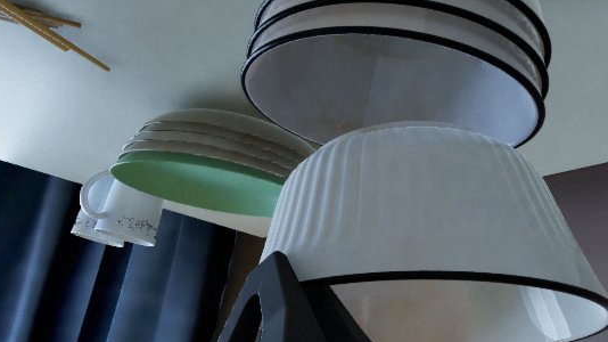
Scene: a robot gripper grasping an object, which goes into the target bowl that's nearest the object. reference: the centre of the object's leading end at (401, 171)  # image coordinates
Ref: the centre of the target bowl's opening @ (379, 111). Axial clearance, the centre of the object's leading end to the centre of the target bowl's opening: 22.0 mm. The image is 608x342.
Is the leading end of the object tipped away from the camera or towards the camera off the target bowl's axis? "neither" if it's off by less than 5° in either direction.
away
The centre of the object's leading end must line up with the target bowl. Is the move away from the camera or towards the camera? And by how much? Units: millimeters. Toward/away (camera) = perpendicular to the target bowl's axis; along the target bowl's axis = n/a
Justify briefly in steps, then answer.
Leading end at (401, 171), target bowl at (379, 111)
Gap along the axis ≈ 22.0 mm
Pushed straight in, it lands at (410, 118)
Its miss has a component of 2.5 px away from the camera
Scale that way ≈ 1.07 px/mm
Offset = 2.5 / 1.07 = 2.3 mm
Answer: 2.3 mm towards
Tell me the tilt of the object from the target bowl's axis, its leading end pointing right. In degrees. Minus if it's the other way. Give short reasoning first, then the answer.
Leading end at (401, 171)
50 mm back along its center line: (411, 303)
If it were straight, that would be at (378, 303)
The difference has a component of 31.3 px right
At about 3.05 px/mm, that's 31.3 / 3.05 = 10.3 mm
Its tail end leans asin(10.3 / 50) = 12° that way, so its leading end points left
Answer: -12
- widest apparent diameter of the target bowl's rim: 289 px
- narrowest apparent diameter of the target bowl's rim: 120 px
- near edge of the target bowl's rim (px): (388, 36)
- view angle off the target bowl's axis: 66°
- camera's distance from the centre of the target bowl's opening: 21.8 cm
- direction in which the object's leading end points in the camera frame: [0.06, -0.89, 0.46]
